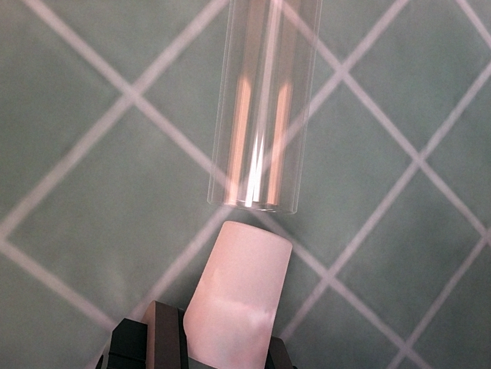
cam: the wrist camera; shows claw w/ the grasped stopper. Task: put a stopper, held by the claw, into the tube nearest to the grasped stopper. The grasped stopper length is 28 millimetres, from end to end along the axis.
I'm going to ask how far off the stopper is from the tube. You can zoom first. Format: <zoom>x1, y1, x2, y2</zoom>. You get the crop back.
<zoom>170, 119, 420, 369</zoom>
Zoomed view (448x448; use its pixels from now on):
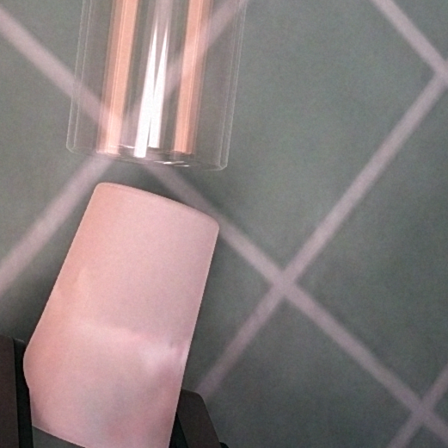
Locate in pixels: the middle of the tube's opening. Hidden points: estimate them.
(146, 157)
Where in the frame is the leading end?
(158, 202)
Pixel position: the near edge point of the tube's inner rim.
(144, 164)
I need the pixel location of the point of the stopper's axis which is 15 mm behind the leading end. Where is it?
(119, 322)
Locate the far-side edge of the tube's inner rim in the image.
(147, 152)
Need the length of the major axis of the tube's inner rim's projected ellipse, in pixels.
147
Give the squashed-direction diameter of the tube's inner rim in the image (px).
12
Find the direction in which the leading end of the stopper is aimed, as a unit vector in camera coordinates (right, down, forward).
[0.32, -0.93, 0.20]
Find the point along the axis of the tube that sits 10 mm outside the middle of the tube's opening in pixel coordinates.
(136, 238)
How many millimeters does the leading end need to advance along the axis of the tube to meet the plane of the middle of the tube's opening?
5.2 mm
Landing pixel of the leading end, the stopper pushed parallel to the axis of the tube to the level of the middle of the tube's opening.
(163, 160)
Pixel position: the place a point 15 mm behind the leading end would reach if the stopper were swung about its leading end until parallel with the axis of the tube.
(144, 323)
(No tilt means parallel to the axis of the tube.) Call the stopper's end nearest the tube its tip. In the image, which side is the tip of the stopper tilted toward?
Right
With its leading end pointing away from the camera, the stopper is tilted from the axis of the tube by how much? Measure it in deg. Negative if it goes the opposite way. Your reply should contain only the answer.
13.8
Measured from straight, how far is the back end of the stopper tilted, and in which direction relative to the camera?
13.8°, toward the camera
